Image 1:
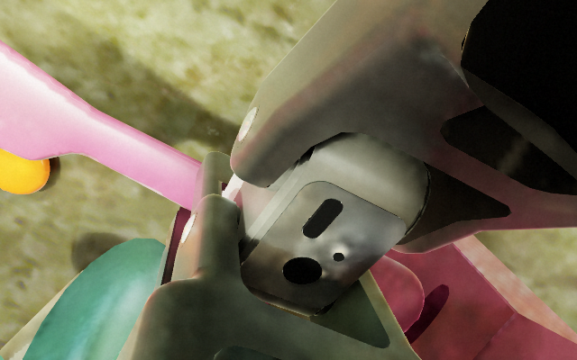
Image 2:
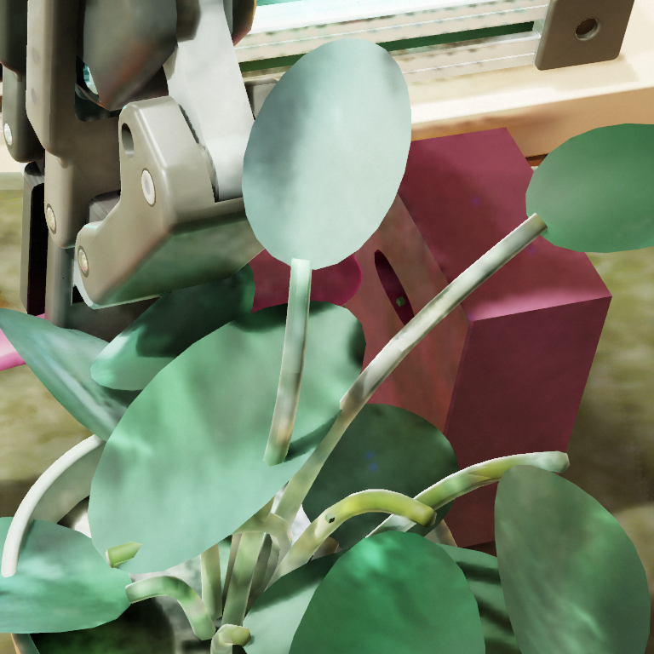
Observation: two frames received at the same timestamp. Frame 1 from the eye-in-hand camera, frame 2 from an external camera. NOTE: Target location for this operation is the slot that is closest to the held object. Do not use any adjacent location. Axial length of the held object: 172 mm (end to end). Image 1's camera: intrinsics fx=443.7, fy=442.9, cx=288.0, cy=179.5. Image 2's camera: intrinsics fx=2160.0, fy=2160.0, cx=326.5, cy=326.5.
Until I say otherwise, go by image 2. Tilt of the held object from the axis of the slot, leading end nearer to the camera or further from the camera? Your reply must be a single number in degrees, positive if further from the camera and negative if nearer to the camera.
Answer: -6.3
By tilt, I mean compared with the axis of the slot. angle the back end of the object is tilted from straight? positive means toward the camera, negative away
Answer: -6.3°
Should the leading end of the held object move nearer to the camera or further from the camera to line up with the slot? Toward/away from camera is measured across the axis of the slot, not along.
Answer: further
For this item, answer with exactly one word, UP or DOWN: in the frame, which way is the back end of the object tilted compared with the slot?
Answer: DOWN
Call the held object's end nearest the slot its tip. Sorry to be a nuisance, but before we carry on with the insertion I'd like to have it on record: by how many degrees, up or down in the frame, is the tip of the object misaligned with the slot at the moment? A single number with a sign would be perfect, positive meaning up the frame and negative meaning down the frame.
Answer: +4.6°
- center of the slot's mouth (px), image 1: (423,315)
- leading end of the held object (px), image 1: (415,321)
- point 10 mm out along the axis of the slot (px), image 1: (397,303)
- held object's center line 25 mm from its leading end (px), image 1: (339,277)
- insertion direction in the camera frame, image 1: [0.84, 0.45, 0.31]
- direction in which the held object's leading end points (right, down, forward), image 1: [0.84, 0.51, 0.18]
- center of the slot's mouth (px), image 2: (394,290)
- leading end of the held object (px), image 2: (359,262)
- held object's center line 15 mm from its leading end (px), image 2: (291,279)
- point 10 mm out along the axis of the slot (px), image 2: (350,297)
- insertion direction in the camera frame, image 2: [0.93, -0.16, 0.33]
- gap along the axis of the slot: 8.8 mm
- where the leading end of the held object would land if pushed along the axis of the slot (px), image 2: (397,255)
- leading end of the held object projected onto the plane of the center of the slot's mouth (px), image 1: (439,332)
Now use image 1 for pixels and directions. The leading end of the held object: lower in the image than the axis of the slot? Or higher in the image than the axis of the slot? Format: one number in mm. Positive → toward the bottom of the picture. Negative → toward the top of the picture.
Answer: 2.2
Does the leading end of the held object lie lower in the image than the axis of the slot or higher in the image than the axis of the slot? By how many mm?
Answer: lower, 2.2 mm
